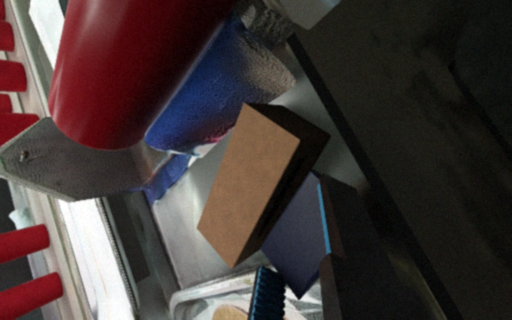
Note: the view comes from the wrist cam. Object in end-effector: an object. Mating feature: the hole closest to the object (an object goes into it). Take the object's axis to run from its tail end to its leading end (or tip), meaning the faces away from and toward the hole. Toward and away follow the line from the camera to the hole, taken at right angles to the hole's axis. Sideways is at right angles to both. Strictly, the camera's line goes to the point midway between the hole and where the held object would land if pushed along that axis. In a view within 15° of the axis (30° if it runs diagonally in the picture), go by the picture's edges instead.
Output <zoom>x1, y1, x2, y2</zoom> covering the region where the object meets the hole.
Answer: <zoom>180, 130, 350, 300</zoom>
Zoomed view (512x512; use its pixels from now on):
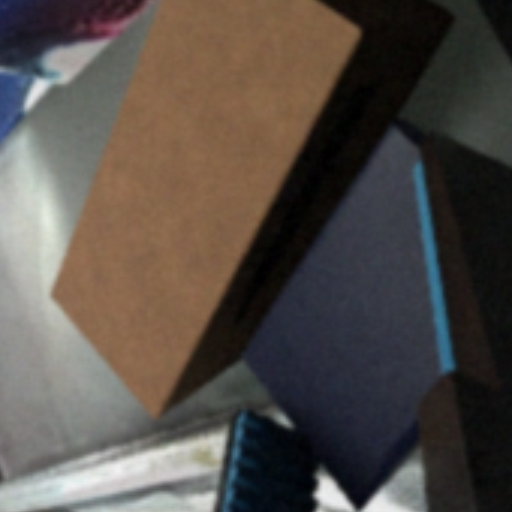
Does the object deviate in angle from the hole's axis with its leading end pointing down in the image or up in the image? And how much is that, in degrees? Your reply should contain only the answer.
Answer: Up, 6 degrees
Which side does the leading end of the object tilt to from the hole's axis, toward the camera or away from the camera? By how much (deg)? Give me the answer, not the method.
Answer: Away, 5 degrees
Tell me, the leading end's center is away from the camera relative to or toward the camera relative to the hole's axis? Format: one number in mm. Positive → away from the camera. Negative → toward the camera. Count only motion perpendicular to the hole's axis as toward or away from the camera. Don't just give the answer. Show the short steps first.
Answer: Leading end at (310, 249), hole at (294, 218)
Gap along the axis ≈ 8.7 mm
Pushed straight in, it lands at (277, 220)
Its miss has a component of 11.4 px toward the camera
Scale that way ≈ 1.49 px/mm
Offset = 11.4 / 1.49 = 7.7 mm
Final answer: -7.7
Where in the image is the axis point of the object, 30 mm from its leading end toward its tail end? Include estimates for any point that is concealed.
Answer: (427, 379)
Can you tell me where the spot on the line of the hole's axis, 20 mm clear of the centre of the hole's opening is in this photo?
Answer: (371, 284)
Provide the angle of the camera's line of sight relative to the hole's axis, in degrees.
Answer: 73 degrees
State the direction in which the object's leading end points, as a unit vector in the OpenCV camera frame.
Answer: [-0.59, -0.61, 0.53]
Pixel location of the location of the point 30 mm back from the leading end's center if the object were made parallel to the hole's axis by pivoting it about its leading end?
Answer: (442, 365)
